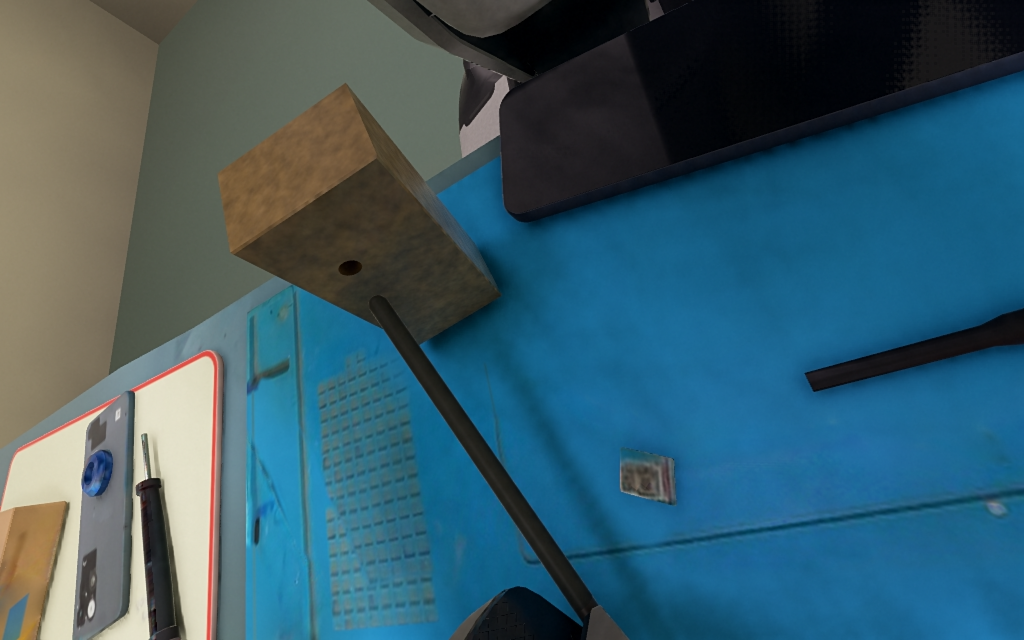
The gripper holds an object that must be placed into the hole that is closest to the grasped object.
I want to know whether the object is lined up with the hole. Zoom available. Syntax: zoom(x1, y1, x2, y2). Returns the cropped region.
zoom(310, 240, 450, 380)
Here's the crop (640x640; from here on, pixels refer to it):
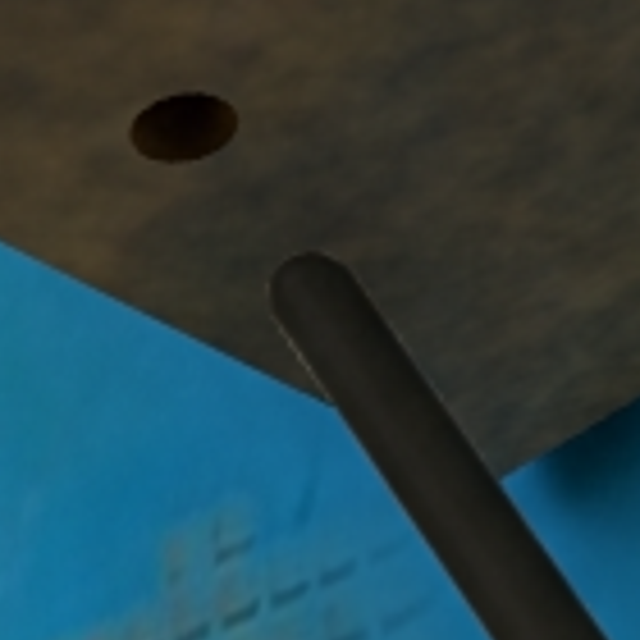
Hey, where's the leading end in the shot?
(291, 261)
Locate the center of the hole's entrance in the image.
(184, 128)
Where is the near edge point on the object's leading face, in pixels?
(287, 244)
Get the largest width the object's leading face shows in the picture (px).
76
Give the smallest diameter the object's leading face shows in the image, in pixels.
32
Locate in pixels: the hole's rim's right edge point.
(237, 114)
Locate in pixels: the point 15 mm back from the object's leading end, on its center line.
(404, 426)
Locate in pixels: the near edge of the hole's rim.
(172, 95)
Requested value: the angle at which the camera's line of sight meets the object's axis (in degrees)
64
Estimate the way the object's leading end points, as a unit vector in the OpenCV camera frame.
[-0.60, -0.78, 0.21]
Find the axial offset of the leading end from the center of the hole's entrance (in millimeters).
9
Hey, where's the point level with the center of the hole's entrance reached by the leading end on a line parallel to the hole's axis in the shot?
(258, 168)
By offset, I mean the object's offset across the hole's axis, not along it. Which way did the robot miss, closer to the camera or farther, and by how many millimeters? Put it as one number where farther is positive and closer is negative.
+6 mm
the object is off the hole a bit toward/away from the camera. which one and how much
away, 6 mm
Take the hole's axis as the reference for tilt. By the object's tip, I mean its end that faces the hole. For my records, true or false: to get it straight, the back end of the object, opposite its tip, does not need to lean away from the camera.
True
